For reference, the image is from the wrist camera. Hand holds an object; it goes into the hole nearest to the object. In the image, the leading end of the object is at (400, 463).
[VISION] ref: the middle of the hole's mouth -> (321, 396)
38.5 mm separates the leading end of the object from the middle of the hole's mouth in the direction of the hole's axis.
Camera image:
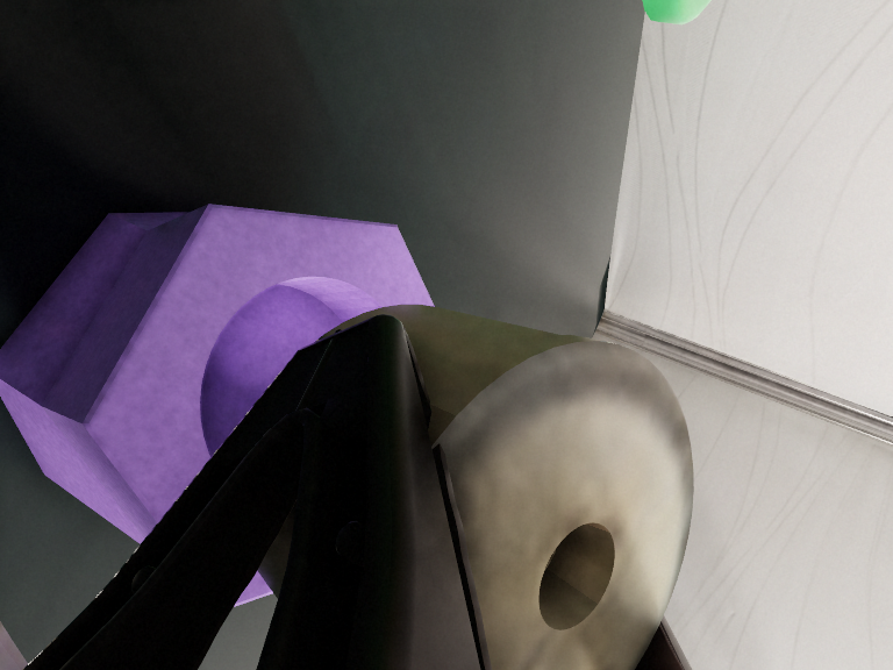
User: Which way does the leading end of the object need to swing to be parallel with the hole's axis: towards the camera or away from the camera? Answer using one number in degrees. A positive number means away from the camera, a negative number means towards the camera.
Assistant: -3
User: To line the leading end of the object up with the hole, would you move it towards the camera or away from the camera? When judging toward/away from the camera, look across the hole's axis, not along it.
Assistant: Away
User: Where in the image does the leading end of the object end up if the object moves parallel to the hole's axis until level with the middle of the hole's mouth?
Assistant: (282, 435)
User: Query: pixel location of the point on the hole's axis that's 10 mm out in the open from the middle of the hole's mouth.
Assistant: (347, 399)
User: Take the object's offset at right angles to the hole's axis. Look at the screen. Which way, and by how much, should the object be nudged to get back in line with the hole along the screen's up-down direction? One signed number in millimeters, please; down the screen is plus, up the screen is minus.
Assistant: -9 mm
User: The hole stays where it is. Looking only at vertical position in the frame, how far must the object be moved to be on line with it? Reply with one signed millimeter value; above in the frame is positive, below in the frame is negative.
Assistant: +9 mm
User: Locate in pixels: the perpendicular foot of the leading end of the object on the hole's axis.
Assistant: (443, 411)
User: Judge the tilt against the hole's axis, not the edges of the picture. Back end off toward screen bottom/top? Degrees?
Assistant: Toward screen bottom, 11°
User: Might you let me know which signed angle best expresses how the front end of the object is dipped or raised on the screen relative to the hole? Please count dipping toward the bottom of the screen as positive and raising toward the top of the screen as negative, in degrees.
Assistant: -11°
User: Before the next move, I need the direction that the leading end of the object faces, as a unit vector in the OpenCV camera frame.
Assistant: [-0.59, -0.17, 0.79]
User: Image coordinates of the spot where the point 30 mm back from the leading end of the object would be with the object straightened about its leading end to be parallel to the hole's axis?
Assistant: (556, 501)
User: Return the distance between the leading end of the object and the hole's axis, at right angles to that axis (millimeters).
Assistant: 12 mm
